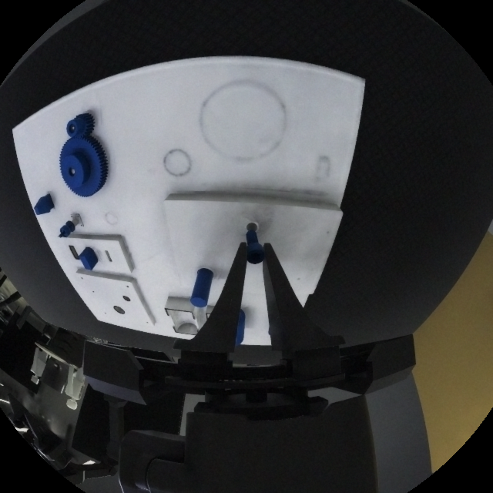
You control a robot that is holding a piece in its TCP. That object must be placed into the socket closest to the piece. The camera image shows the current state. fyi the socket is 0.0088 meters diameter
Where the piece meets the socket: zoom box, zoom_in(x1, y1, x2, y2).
zoom_in(210, 200, 310, 300)
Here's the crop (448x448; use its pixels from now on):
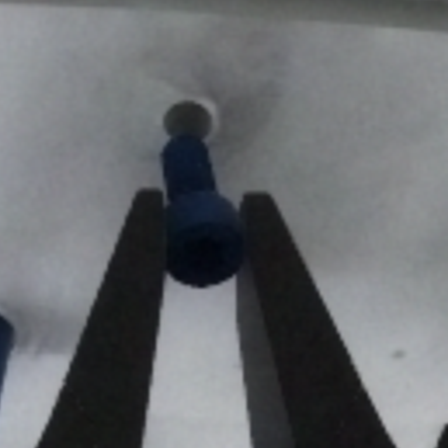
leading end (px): [184, 153]
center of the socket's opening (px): [188, 123]
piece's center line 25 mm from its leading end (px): [202, 244]
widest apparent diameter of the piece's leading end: 48 px
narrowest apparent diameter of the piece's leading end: 39 px
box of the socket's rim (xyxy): [164, 102, 212, 143]
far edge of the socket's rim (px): [187, 143]
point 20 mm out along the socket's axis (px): [187, 187]
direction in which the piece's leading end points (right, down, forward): [-0.09, -0.59, 0.80]
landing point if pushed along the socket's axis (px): [184, 113]
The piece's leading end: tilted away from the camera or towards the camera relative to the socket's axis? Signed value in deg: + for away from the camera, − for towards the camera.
1
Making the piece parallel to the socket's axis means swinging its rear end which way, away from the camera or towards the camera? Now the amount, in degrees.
away, 1°
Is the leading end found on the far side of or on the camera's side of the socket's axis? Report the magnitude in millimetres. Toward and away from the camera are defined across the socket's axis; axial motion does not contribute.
camera's side, 2.1 mm
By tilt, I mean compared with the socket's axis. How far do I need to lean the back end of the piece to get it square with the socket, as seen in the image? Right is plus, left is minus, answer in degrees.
-7°
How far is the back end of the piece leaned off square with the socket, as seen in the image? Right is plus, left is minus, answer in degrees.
7°
